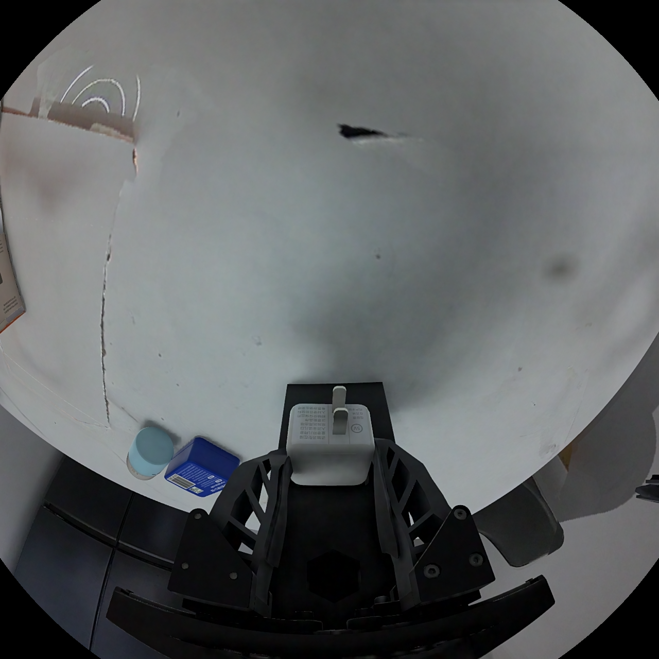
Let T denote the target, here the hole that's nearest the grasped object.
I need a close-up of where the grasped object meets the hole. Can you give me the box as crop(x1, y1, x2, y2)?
crop(260, 380, 400, 520)
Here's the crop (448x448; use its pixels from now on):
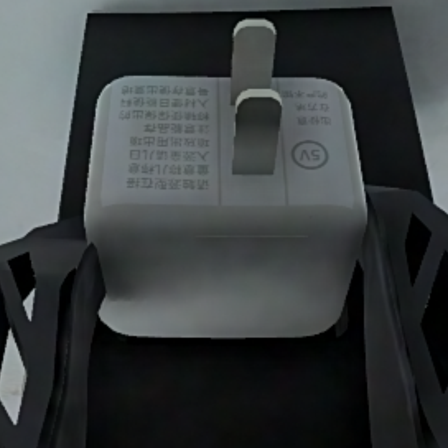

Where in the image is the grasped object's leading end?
(217, 276)

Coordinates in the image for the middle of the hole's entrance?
(229, 273)

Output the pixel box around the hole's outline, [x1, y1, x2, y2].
[110, 205, 350, 342]

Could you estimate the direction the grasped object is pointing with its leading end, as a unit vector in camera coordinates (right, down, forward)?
[-0.04, 0.86, 0.51]

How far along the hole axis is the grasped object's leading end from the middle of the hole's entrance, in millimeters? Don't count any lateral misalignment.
4.3 mm

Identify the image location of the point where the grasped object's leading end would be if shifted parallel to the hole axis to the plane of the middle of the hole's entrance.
(218, 288)

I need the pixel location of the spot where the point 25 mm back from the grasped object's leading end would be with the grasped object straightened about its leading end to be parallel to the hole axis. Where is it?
(214, 197)

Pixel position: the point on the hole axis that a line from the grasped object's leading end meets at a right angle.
(228, 261)

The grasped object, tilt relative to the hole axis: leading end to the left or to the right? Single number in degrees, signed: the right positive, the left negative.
-3.2

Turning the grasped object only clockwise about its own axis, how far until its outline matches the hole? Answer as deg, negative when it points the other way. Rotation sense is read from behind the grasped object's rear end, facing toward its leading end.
+0.2

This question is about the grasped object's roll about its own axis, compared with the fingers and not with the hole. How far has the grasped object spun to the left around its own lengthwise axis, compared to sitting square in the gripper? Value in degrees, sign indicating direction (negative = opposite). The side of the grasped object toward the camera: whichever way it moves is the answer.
+0.7

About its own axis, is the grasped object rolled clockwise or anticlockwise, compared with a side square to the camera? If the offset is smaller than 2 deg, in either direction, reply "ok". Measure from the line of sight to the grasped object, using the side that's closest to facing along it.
Anticlockwise

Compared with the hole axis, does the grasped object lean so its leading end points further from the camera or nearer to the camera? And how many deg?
1.5 deg nearer
